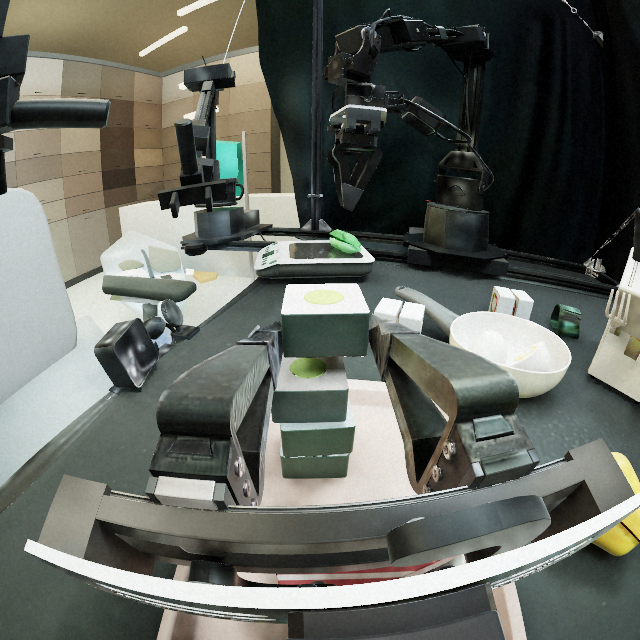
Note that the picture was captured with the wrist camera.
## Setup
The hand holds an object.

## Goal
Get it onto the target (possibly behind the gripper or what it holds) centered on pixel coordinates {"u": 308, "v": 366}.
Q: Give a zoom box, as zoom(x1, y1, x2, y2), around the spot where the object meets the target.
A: zoom(250, 240, 430, 420)
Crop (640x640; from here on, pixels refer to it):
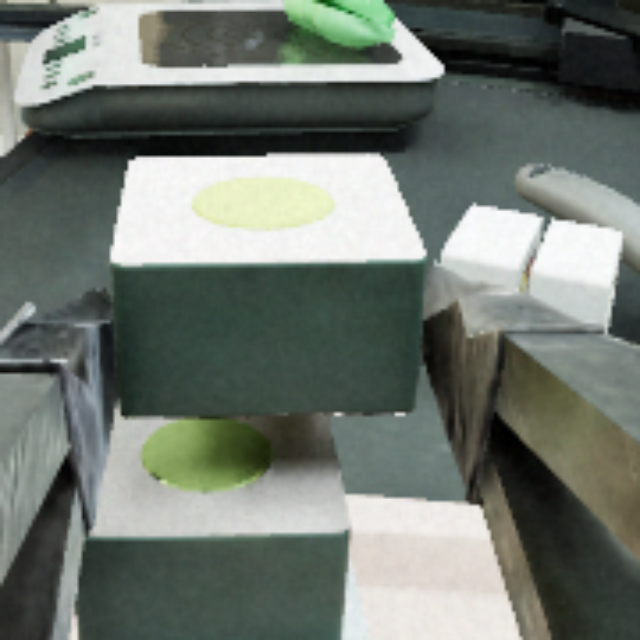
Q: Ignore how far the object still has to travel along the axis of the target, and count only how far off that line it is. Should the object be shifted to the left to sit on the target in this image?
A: Yes
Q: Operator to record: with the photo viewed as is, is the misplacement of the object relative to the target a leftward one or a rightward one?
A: Rightward
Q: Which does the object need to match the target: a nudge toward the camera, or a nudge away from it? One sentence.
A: It needs a nudge toward the camera.
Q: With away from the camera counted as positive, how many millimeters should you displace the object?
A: -3.5 mm
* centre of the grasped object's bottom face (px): [262, 347]
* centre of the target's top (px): [206, 450]
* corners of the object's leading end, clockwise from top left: [135, 290], [378, 286], [418, 416], [118, 423]
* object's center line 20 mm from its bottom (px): [262, 210]
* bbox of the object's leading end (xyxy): [118, 286, 418, 423]
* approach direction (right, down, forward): [-0.01, 0.90, 0.44]
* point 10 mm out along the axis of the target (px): [206, 389]
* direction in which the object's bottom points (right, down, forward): [0.00, 0.90, 0.43]
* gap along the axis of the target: 14.6 mm
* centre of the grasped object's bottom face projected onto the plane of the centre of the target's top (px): [261, 437]
